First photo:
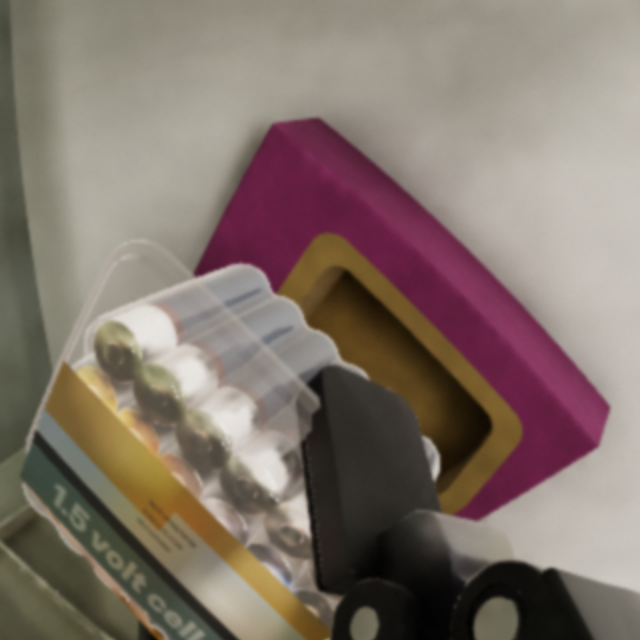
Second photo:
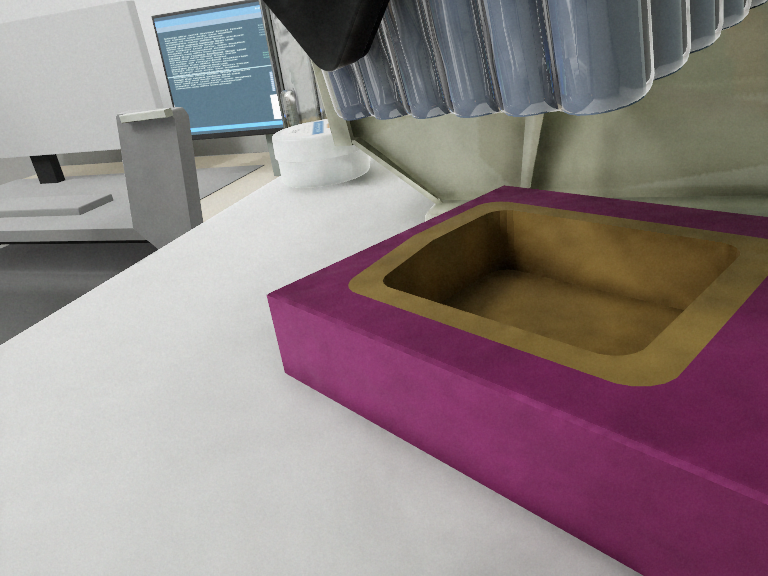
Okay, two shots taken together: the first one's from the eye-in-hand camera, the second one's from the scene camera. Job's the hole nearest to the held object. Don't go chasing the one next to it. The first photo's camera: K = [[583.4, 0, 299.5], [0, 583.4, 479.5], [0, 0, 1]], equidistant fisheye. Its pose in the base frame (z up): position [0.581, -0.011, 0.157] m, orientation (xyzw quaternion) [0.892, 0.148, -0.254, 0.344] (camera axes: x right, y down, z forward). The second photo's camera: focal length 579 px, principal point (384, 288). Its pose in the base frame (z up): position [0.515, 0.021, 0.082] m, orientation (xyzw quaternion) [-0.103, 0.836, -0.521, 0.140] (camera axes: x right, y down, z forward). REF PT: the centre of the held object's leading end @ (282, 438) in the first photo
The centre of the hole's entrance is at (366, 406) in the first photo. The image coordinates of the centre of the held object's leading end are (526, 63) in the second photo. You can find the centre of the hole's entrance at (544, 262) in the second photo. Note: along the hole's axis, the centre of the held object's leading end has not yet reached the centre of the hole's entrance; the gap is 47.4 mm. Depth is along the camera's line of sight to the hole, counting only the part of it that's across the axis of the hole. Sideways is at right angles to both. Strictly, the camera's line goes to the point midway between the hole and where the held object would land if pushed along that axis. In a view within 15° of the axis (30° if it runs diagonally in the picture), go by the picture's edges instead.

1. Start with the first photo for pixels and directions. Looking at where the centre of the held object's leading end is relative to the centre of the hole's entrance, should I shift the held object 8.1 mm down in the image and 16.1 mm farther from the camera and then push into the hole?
Not yet. Tilt the held object's back end 11 degrees farther from the camera, pivoting on its leading end. Then make that move, and slide it straight in.
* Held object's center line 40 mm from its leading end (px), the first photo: (178, 537)
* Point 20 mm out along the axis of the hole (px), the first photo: (331, 438)
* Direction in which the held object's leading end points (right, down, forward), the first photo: [0.43, -0.48, 0.76]
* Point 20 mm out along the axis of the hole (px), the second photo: (543, 182)
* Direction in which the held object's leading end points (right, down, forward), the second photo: [0.28, 0.83, 0.49]
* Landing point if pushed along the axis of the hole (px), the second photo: (532, 295)
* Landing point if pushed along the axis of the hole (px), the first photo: (379, 356)
